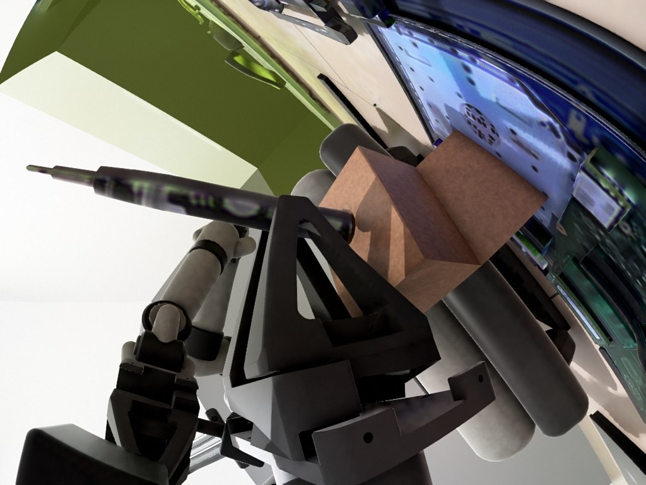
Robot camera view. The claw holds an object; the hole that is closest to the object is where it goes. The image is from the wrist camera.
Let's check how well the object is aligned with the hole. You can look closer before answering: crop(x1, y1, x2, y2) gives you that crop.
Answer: crop(210, 130, 440, 360)
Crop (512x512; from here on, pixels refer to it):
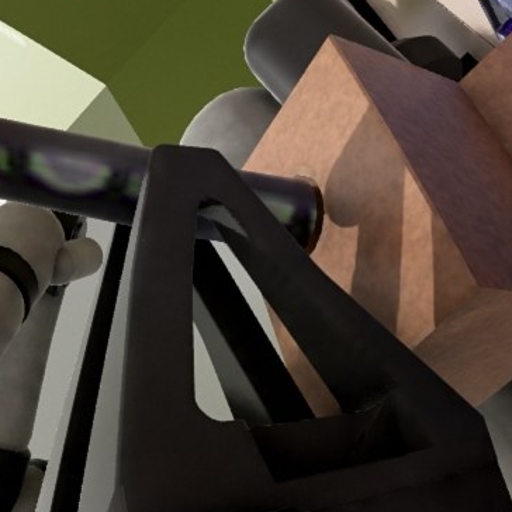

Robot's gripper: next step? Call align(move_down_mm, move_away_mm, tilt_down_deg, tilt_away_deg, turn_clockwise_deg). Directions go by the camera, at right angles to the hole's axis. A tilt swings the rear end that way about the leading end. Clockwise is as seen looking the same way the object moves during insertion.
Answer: align(0.0, 13.5, 2, -3, 0)

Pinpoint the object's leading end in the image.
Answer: (299, 220)

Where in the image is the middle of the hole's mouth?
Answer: (295, 219)

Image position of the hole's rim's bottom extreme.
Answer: (287, 266)

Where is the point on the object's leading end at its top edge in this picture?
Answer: (307, 181)

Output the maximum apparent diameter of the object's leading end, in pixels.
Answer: 79 px

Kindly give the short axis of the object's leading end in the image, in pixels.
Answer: 41 px

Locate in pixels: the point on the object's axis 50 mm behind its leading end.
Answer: (86, 176)

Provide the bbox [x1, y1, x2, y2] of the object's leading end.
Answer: [278, 181, 322, 260]

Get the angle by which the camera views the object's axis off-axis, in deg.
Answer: 59 degrees

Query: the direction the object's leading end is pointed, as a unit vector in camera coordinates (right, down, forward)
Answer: [0.87, 0.16, 0.47]

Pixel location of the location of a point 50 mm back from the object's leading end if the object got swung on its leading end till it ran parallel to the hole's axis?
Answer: (88, 187)

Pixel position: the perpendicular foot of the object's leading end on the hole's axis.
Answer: (268, 215)
